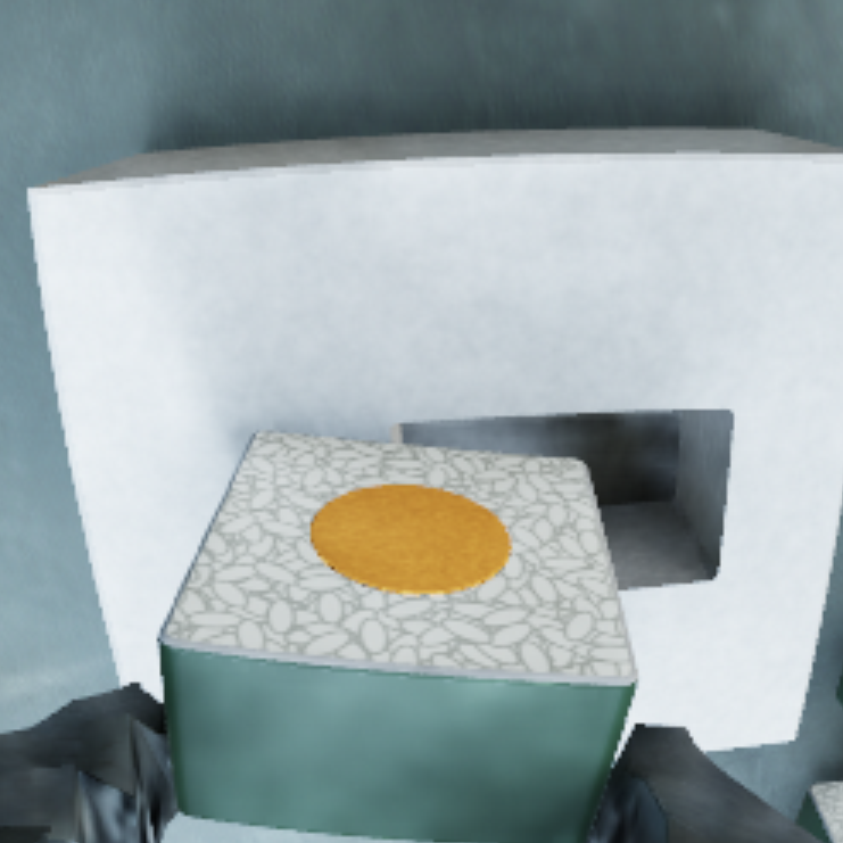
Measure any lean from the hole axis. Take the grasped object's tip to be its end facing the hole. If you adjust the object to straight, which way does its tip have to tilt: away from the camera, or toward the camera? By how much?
Away from the camera, 4 degrees
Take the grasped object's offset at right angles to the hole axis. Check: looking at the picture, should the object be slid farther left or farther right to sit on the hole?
Farther right
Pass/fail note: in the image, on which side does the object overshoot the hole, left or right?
Left
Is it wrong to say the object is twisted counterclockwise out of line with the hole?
Yes
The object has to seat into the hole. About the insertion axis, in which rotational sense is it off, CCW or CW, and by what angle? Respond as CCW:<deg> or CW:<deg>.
CW:7
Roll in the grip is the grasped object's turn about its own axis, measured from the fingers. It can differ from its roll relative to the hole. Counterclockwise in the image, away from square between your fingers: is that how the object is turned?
Yes
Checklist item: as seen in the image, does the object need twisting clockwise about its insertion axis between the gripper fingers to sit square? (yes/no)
Yes
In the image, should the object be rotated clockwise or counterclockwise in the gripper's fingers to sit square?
clockwise
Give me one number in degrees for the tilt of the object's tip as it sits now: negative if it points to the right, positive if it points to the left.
-2°
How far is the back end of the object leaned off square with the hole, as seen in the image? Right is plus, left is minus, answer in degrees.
-2°
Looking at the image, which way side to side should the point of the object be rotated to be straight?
Left
